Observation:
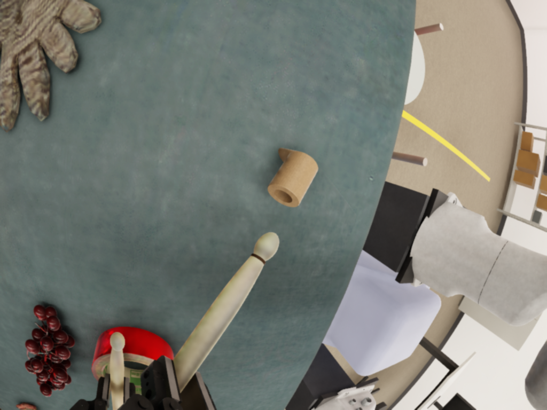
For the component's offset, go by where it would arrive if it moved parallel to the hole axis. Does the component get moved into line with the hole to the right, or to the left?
left
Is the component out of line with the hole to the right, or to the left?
right
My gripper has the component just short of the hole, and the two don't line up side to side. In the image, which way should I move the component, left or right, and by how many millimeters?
Left, 9 mm
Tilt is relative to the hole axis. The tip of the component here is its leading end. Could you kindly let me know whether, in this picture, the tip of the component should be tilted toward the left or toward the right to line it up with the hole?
The tip should be tilted toward the left.
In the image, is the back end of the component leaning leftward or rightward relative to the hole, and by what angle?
Leftward, 3°
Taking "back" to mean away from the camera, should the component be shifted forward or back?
back
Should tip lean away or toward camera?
toward
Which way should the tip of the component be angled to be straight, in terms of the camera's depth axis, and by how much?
Toward the camera, 4°
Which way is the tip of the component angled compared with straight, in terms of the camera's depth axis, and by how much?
Away from the camera, 4°
